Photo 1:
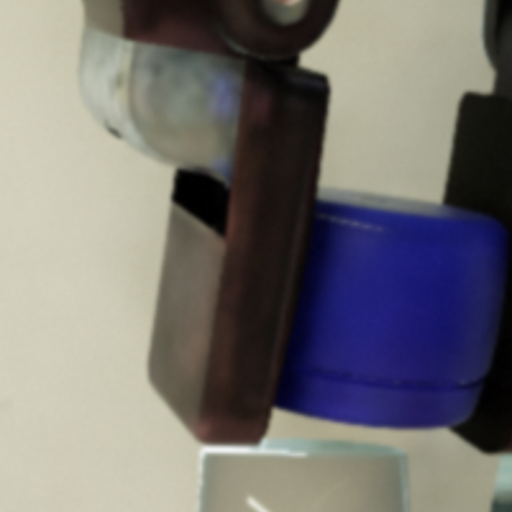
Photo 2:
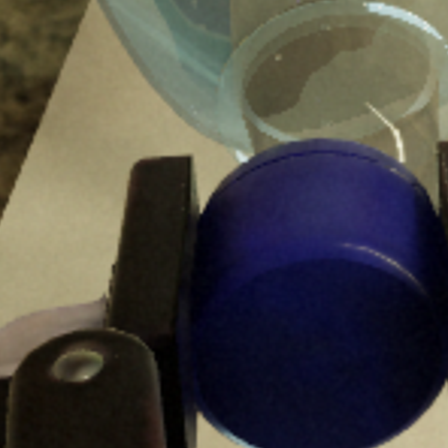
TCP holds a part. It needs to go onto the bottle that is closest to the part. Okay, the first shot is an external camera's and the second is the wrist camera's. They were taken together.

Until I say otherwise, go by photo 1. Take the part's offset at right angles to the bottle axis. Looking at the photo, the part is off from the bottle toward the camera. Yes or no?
No
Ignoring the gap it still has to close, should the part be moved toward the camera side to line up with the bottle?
Yes
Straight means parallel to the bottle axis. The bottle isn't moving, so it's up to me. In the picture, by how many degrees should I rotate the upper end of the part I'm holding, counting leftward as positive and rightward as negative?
7°
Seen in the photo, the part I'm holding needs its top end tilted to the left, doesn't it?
Yes
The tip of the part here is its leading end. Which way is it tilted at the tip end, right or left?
left
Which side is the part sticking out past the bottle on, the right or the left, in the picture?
right
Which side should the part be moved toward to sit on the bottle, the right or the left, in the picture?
left
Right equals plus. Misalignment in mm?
4 mm
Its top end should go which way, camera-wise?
Away from the camera.
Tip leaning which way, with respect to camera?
Away from the camera.
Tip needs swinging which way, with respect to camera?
Toward the camera.
